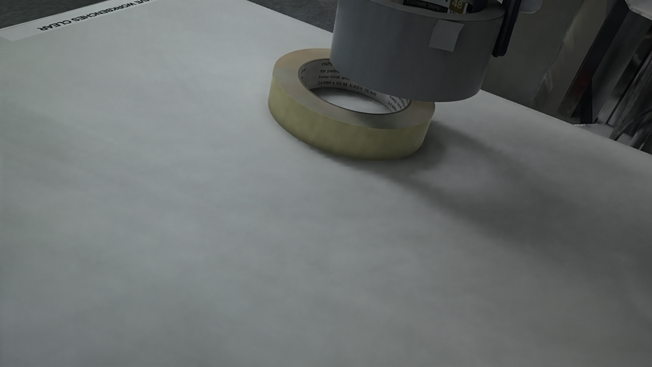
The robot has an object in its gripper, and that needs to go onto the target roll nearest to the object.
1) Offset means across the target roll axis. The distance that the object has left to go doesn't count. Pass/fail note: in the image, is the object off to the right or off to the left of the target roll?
Off to the right
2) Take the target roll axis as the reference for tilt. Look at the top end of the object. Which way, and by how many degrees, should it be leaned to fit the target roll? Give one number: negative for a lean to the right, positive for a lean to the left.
-4°
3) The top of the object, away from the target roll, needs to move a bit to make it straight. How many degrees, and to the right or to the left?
4° to the right
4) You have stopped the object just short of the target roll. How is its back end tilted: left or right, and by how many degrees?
Left, 4°
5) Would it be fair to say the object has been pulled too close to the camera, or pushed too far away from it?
pulled
